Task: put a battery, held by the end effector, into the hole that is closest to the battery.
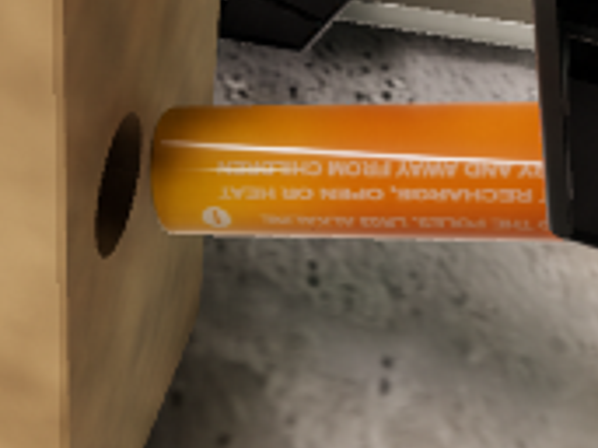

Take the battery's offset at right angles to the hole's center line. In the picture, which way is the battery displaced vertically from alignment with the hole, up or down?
Up
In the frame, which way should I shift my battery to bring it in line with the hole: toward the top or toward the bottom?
bottom
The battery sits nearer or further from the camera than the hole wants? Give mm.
Further, 2.1 mm.
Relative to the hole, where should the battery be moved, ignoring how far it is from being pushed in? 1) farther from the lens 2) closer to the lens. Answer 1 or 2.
2
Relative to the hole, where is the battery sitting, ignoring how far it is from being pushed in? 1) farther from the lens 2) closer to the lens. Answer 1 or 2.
1
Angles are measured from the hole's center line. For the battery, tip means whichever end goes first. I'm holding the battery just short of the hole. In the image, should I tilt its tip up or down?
Up
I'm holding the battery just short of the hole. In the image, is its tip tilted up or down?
Down
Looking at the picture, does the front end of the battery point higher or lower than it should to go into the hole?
lower
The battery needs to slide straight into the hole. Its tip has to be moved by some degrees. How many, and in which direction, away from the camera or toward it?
8 degrees, toward the camera.
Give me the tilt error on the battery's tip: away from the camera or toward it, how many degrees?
Away from the camera, 8°
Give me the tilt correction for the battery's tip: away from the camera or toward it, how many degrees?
Toward the camera, 8°
